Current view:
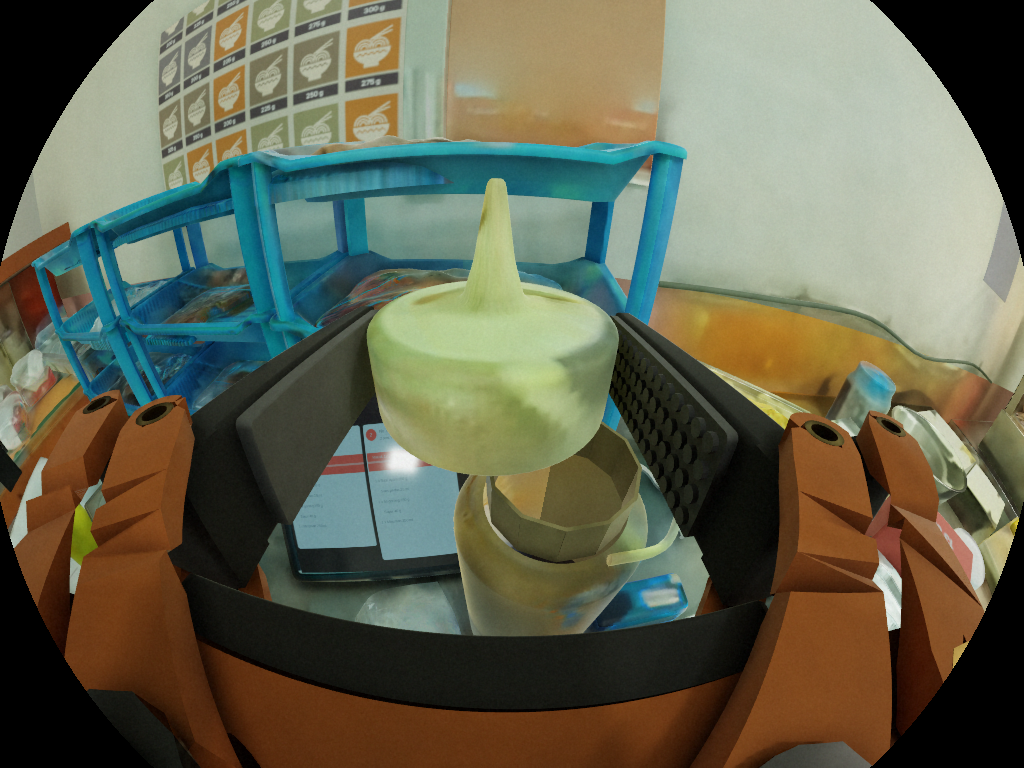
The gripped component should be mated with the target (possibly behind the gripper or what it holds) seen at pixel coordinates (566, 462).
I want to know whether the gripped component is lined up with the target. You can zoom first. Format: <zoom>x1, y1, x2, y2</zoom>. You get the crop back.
<zoom>210, 70, 750, 610</zoom>
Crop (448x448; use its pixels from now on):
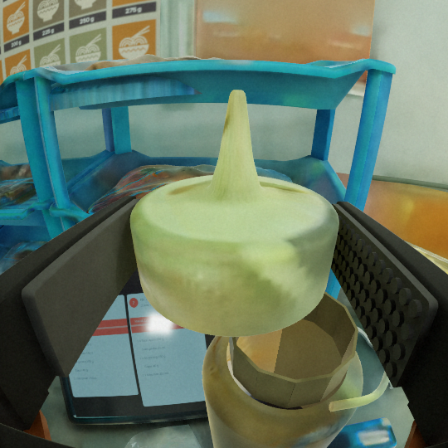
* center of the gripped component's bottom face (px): [233, 270]
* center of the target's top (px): [295, 325]
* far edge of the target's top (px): [296, 282]
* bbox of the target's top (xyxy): [229, 282, 357, 382]
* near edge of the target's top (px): [293, 382]
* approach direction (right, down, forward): [-0.05, 0.80, 0.60]
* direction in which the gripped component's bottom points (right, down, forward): [-0.04, 0.85, 0.53]
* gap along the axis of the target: 32.9 mm
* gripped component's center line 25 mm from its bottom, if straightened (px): [235, 206]
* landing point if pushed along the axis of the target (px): [233, 330]
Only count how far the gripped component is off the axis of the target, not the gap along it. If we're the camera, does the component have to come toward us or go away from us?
away from us
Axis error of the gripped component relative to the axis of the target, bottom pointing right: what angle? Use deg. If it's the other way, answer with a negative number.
+1.0
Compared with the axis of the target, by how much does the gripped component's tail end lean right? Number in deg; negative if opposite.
-1.0
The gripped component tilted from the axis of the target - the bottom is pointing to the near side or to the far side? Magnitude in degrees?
4.6° to the near side
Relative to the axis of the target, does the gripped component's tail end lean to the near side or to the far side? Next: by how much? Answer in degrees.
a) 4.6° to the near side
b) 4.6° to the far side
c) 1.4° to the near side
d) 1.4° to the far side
b
